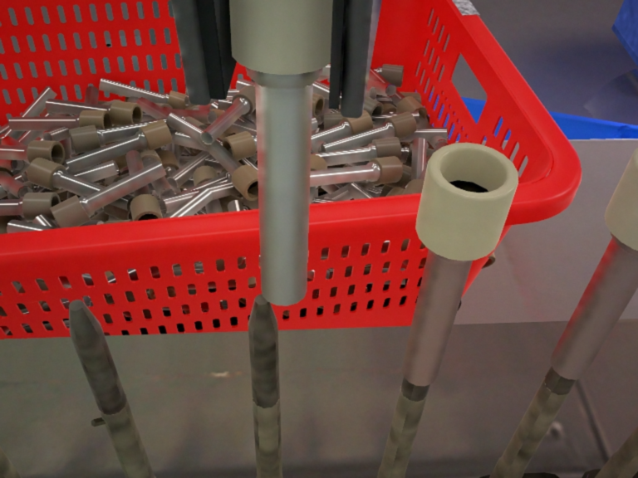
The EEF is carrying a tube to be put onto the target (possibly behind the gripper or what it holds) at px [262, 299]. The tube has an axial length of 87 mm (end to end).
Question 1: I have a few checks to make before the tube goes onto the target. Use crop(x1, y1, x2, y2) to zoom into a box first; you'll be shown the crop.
crop(220, 190, 370, 340)
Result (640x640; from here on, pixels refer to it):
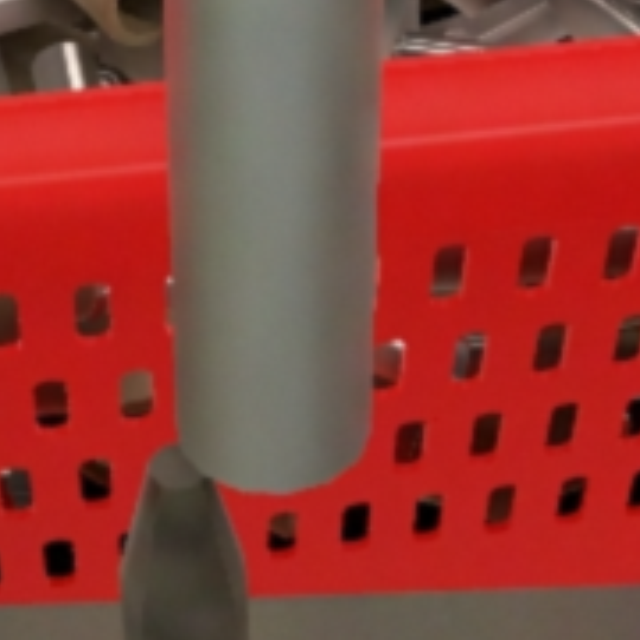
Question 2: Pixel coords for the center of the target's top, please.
(179, 465)
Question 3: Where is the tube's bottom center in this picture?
(273, 426)
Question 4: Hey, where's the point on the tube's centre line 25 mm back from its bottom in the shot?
(273, 103)
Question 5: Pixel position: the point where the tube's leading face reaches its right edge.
(371, 424)
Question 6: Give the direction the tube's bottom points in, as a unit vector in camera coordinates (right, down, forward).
[-0.03, 0.79, 0.62]
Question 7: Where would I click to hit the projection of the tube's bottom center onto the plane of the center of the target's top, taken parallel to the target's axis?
(273, 521)
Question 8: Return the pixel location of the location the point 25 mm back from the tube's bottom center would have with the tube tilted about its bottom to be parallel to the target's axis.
(272, 142)
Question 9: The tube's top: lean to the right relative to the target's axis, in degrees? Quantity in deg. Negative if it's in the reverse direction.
0
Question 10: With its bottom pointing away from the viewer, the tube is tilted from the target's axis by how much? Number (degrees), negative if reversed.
-8
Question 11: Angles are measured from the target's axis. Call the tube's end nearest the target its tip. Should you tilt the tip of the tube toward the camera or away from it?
away
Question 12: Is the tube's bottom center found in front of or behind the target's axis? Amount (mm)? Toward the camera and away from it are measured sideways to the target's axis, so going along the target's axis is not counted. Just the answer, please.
in front, 4.9 mm
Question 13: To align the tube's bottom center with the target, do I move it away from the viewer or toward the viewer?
away
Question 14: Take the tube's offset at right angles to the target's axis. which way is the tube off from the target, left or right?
right
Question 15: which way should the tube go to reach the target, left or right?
left
